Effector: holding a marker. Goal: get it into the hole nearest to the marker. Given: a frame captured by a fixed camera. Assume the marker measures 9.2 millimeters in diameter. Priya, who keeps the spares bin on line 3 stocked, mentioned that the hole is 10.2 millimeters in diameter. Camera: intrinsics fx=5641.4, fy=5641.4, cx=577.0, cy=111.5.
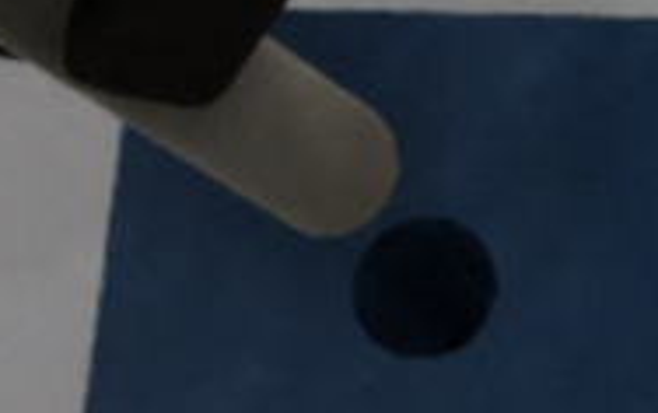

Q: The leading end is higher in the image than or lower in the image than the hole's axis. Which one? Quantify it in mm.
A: higher, 1 mm
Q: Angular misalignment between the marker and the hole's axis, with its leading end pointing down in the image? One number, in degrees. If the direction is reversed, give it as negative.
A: -4
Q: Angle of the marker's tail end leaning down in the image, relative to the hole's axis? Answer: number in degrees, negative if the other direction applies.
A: 4
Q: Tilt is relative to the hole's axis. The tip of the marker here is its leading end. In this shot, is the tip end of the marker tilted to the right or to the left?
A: It's tilted to the right.
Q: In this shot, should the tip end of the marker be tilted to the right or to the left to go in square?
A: It should be tilted to the left.
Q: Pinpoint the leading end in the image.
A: (337, 171)
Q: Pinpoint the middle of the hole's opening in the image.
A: (424, 287)
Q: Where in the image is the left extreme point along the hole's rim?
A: (351, 292)
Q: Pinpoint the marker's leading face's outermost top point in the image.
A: (336, 102)
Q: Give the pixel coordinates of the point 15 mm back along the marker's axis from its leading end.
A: (248, 113)
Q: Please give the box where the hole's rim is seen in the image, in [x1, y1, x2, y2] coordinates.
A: [351, 217, 497, 357]
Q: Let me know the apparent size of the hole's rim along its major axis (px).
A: 148 px
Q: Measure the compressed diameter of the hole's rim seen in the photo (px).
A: 136 px
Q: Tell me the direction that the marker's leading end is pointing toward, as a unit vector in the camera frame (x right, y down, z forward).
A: [0.33, 0.25, 0.91]
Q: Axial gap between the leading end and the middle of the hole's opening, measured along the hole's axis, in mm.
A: 21 mm
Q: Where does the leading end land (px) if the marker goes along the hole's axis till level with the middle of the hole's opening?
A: (412, 270)
